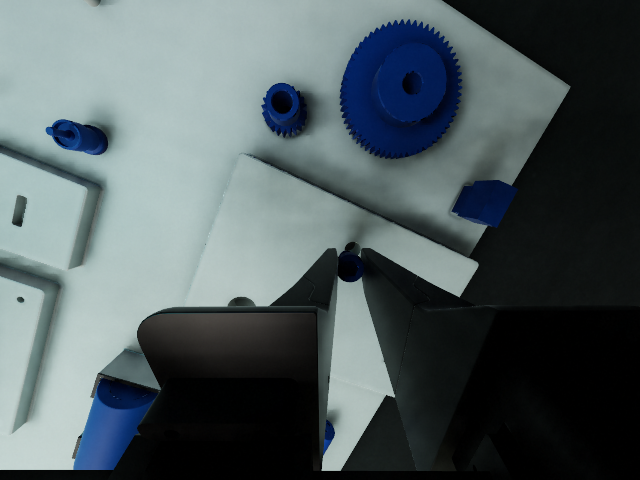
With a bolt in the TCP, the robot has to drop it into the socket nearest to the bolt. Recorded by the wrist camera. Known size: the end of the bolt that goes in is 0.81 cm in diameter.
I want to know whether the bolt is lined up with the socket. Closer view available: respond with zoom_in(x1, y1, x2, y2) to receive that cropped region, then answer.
zoom_in(300, 200, 400, 300)
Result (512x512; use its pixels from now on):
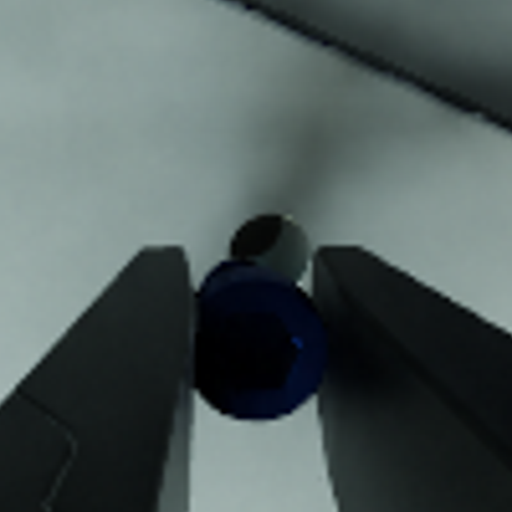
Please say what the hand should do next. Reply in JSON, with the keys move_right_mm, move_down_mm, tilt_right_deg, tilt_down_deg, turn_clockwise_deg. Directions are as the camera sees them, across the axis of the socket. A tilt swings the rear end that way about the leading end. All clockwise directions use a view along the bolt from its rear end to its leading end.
{"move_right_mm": 3.8, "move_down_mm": -4.3, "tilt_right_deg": 7, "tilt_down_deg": 7, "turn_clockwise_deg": 0}
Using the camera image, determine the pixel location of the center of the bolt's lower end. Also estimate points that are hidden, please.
(236, 294)
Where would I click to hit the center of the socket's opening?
(270, 254)
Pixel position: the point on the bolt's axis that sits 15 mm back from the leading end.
(245, 321)
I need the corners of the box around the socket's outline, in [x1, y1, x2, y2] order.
[229, 214, 310, 293]
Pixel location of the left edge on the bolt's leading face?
(198, 294)
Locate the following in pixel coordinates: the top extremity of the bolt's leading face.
(236, 257)
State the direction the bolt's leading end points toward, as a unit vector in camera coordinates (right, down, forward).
[0.05, -0.10, 0.99]
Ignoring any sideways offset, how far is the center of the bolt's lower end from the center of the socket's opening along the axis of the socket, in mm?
1.0 mm
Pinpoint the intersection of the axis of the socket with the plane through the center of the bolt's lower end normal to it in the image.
(272, 256)
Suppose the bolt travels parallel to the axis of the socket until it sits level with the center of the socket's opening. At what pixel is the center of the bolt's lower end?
(234, 292)
